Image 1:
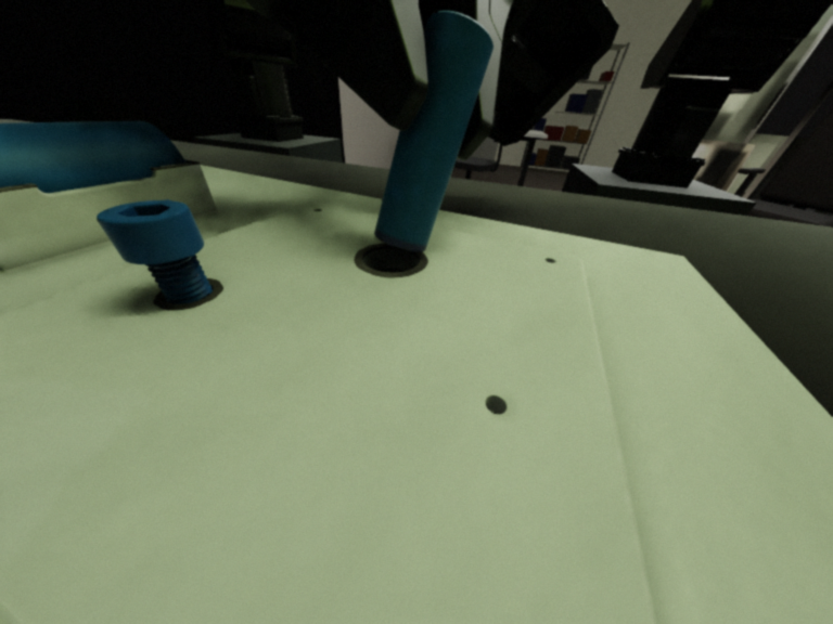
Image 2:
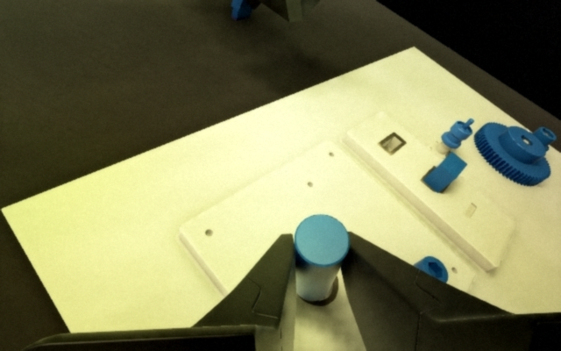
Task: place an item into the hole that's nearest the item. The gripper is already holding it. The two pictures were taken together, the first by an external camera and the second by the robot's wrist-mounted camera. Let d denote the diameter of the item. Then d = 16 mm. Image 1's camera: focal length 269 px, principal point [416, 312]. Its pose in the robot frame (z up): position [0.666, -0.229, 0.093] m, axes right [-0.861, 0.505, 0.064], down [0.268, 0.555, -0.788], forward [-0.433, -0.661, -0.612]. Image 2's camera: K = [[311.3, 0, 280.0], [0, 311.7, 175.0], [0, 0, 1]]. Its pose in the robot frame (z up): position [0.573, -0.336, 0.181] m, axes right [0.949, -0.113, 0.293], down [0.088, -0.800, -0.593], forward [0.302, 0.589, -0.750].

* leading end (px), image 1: [400, 242]
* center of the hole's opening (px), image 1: [391, 258]
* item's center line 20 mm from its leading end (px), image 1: [420, 171]
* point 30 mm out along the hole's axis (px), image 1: [392, 139]
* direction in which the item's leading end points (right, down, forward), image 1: [-0.31, 0.87, 0.40]
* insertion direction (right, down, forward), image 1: [-0.06, 0.79, 0.61]
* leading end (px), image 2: [311, 281]
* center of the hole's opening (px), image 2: [315, 280]
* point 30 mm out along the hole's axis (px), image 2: [346, 252]
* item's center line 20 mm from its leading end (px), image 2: [315, 267]
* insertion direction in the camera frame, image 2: [-0.29, 0.59, 0.75]
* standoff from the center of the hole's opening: 3.6 mm
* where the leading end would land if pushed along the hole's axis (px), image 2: [308, 284]
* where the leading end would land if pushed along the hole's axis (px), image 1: [399, 253]

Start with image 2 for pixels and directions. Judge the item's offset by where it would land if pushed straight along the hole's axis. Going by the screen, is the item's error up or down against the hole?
The error is down on the screen.

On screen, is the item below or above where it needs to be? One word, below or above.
below

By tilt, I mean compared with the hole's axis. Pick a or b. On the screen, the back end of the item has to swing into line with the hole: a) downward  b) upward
b

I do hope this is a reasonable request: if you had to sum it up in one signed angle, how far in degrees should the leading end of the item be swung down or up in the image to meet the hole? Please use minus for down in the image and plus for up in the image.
-6°

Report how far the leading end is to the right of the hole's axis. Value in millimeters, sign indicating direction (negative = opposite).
-3.4

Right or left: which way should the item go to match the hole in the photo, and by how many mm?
Right, 3.4 mm

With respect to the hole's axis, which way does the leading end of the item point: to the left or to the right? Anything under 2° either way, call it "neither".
right

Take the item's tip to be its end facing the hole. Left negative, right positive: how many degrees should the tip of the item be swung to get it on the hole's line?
-18°

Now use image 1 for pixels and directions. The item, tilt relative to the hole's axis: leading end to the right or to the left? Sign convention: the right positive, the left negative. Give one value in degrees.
-15

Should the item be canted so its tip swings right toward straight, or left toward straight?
Right
